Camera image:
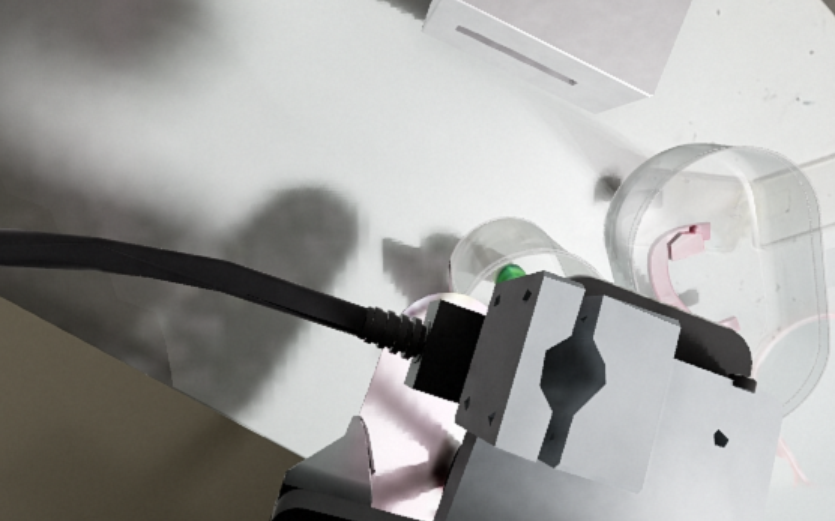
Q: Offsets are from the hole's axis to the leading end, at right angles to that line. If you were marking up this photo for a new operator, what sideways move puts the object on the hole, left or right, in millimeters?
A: Left, 14.7 mm
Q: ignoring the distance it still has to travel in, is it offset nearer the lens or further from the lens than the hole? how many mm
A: nearer the lens, 2.8 mm
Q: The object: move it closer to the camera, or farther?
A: Farther
